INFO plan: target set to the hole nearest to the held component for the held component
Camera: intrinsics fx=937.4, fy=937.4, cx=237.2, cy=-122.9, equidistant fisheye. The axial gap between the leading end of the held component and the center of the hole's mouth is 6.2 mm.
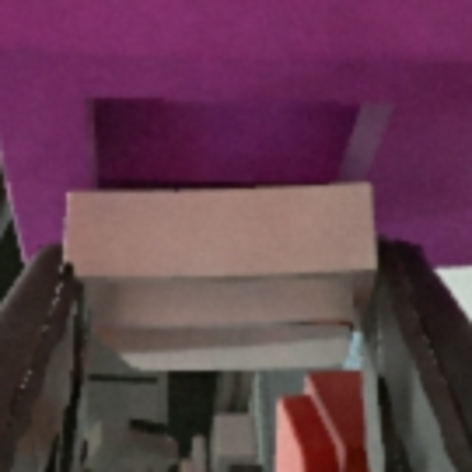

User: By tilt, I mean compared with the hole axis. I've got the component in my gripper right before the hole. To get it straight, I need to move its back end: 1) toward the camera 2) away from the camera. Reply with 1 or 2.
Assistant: 1

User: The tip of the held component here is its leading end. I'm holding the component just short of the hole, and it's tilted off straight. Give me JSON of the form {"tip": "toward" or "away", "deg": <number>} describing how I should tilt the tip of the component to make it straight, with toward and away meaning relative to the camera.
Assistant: {"tip": "away", "deg": 7.9}

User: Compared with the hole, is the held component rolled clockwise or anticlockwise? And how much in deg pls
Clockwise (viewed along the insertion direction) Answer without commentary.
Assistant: 9.6° anticlockwise

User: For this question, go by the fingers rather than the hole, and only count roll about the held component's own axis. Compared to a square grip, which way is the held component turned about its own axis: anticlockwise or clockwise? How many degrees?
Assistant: 5.5° anticlockwise

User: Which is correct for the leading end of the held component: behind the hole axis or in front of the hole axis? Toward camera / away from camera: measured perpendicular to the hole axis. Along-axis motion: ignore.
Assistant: Behind

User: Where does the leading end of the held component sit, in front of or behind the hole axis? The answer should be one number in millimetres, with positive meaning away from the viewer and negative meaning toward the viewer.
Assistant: 2.9

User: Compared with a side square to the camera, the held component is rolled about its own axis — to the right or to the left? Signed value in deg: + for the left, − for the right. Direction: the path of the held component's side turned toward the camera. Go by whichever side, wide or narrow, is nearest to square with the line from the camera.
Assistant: 4.5
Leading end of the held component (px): (229, 234)
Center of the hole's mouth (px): (228, 177)
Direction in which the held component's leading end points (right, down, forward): [-0.01, -0.77, 0.64]
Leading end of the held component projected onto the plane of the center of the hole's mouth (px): (227, 189)
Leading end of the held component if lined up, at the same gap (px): (230, 223)
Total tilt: 8.0°
